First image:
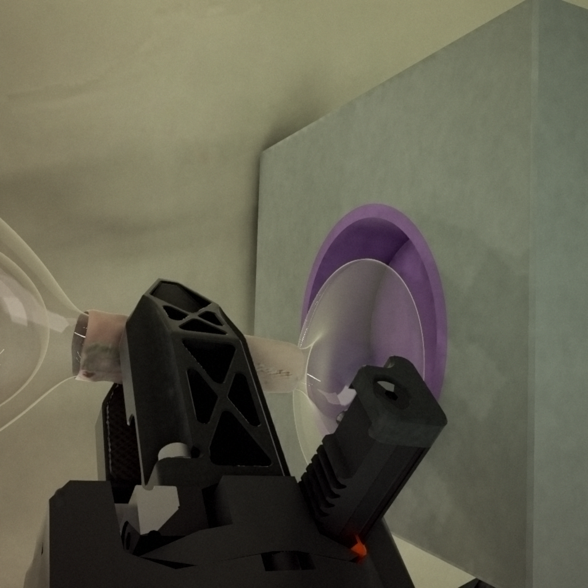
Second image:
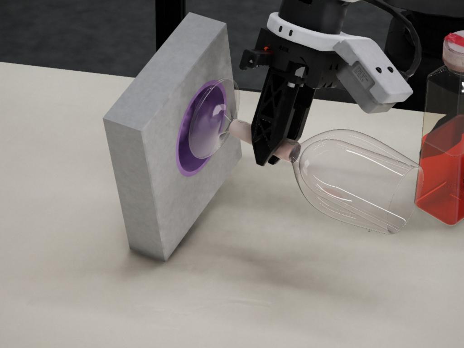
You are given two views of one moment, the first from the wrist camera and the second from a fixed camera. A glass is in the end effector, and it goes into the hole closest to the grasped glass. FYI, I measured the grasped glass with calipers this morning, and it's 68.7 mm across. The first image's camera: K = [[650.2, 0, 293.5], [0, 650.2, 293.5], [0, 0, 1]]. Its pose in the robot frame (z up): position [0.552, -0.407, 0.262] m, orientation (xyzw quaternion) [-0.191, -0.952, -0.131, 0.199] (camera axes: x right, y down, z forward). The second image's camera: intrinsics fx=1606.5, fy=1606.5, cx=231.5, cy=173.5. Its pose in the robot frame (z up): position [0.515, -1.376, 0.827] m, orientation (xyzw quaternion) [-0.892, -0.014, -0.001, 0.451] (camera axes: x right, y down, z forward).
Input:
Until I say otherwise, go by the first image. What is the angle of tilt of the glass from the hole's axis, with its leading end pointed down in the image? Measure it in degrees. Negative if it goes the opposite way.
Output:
5
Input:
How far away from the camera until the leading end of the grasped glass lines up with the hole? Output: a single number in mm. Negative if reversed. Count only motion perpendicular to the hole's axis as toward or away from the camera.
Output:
3
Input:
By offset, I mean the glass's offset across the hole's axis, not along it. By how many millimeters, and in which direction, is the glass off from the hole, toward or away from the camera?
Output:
3 mm toward the camera
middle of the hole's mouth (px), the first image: [360, 336]
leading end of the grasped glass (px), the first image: [352, 374]
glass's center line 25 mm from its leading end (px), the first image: [275, 366]
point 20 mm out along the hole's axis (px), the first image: [301, 334]
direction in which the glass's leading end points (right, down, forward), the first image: [0.89, 0.15, 0.43]
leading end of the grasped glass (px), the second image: [213, 117]
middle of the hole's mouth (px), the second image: [201, 128]
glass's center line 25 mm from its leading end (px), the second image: [239, 129]
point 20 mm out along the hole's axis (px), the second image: [223, 135]
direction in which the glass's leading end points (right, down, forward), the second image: [-0.82, -0.37, 0.44]
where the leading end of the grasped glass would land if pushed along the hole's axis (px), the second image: [208, 116]
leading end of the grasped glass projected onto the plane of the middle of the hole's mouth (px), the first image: [366, 374]
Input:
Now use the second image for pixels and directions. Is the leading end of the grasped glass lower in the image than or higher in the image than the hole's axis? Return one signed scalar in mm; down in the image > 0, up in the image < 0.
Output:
-11
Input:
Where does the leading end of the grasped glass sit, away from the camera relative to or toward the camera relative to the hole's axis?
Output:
away
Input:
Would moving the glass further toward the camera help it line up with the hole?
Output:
Yes
